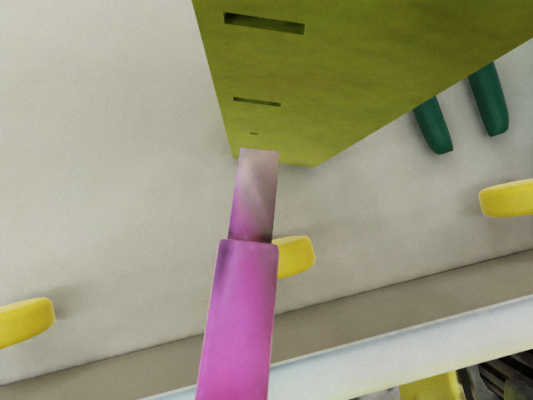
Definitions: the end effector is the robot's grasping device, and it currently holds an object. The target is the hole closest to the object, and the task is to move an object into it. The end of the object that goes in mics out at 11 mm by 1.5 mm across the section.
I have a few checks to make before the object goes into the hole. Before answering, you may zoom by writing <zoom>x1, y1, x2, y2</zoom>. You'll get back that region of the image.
<zoom>130, 70, 360, 300</zoom>
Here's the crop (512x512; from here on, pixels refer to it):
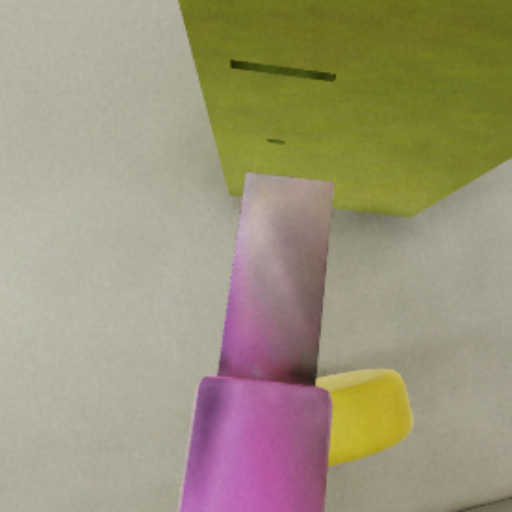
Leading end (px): [289, 179]
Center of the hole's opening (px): [283, 71]
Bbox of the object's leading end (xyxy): [245, 171, 334, 187]
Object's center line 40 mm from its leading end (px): [251, 509]
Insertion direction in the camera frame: [0.12, -0.99, 0.03]
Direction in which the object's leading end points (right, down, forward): [0.09, -0.92, 0.38]
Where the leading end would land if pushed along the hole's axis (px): [301, 80]
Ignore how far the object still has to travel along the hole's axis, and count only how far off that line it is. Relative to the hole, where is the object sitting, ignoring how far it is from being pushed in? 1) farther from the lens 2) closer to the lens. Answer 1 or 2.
1
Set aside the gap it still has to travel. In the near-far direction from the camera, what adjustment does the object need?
Move it nearer the camera.
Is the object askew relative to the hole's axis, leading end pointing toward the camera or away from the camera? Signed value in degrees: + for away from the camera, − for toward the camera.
+21
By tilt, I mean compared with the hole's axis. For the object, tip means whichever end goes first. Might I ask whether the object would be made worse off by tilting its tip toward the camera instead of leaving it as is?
No
